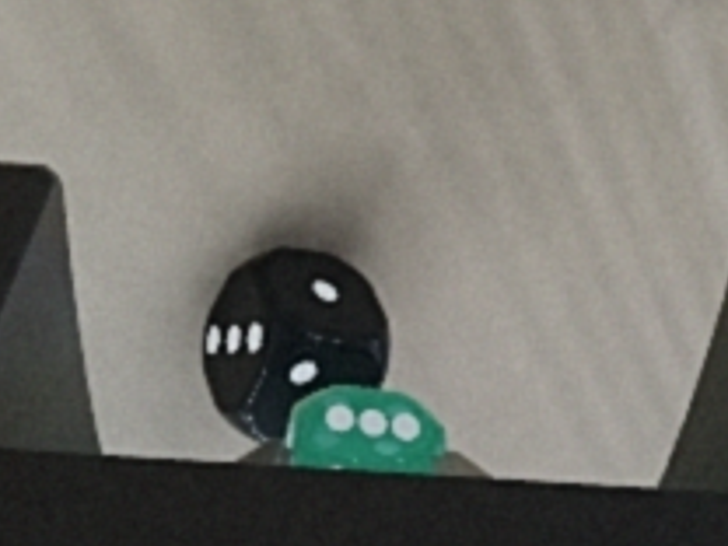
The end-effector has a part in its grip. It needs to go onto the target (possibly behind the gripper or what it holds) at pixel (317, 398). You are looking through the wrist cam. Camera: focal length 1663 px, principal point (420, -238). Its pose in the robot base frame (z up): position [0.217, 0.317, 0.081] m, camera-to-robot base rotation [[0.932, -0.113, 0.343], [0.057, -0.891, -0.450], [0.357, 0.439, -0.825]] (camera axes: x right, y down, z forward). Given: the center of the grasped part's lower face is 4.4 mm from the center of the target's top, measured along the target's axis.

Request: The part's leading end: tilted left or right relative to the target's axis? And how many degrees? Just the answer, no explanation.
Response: Right, 24 degrees

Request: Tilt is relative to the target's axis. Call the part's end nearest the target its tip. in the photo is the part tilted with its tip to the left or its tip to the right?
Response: right

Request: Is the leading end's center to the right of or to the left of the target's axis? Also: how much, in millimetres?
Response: Right, 2.9 mm

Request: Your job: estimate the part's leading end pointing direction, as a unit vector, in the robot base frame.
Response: [0.37, 0.17, -0.92]

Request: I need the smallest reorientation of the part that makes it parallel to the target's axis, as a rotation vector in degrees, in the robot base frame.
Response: [-10, 22, 0]

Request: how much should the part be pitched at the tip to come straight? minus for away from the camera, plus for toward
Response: -3°

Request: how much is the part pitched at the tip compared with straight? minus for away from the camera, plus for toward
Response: +3°

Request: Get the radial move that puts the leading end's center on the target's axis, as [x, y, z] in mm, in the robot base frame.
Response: [-3.0, -0.2, 0.0]

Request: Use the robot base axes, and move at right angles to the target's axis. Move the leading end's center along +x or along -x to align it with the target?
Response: -x

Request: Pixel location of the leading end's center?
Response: (362, 424)

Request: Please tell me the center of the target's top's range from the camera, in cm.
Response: 17.1 cm

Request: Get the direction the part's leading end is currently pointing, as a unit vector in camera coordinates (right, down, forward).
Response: [0.03, -0.59, 0.81]

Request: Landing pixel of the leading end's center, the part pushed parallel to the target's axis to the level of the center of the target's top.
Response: (347, 389)
